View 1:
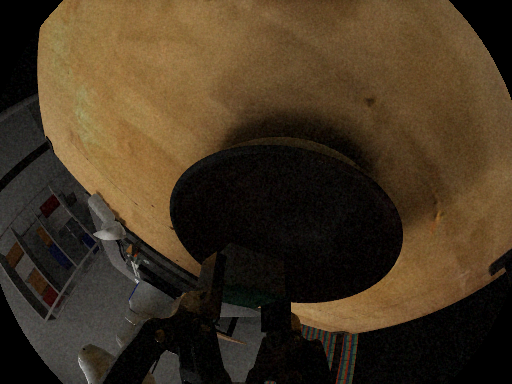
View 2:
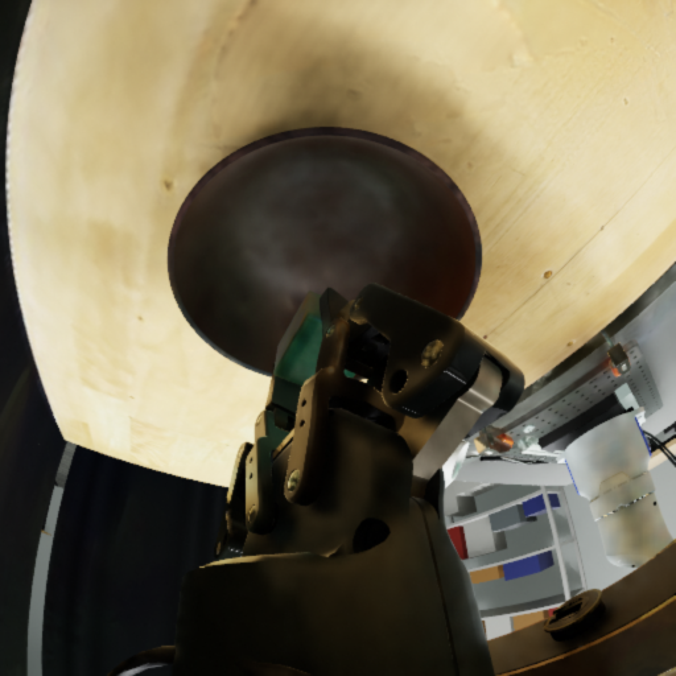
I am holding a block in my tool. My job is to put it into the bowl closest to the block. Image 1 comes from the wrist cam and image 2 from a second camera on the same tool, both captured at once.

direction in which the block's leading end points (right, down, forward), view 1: [0.04, -0.65, 0.76]
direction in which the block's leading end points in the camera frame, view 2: [-0.07, -0.56, 0.83]
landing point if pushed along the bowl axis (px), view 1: (248, 252)
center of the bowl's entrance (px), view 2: (325, 292)
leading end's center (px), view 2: (323, 332)
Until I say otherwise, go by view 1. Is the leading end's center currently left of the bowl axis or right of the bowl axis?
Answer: left
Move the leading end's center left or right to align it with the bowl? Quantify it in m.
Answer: 0.0206 m right
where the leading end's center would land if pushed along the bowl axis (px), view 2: (322, 320)
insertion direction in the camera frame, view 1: [0.27, -0.61, 0.75]
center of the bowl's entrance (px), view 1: (276, 261)
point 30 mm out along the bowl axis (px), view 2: (327, 335)
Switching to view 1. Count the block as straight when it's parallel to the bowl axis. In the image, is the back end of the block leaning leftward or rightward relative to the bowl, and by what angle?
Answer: Rightward, 13.8°
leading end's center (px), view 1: (244, 262)
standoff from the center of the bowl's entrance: 0.0087 m
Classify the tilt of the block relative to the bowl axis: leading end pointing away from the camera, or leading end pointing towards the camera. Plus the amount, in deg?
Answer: 0.1 deg towards
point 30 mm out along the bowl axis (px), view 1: (265, 300)
